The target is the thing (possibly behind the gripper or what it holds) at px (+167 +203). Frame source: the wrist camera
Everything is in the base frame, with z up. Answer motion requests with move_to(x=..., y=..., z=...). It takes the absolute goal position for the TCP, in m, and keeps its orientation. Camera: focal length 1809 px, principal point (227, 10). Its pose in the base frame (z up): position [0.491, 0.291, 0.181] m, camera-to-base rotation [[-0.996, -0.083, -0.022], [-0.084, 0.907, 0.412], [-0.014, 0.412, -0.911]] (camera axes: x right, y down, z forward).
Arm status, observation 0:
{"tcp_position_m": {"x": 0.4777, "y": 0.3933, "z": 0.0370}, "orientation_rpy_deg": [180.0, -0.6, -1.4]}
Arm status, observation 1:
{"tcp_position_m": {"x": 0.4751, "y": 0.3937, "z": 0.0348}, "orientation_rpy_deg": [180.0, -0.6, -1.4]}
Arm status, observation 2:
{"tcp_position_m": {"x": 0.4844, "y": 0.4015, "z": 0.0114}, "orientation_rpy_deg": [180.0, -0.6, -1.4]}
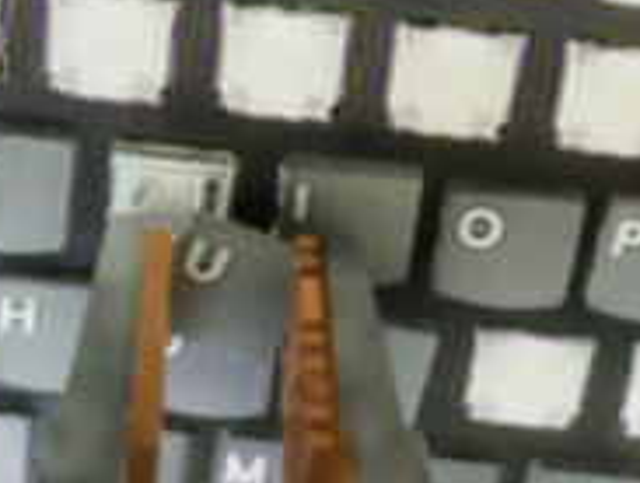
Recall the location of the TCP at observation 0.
{"x": 0.4777, "y": 0.3933, "z": 0.0370}
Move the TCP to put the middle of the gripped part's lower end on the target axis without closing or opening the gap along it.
move_to(x=0.4921, y=0.3963, z=0.0114)
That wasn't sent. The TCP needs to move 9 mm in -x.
move_to(x=0.4754, y=0.4015, z=0.0114)
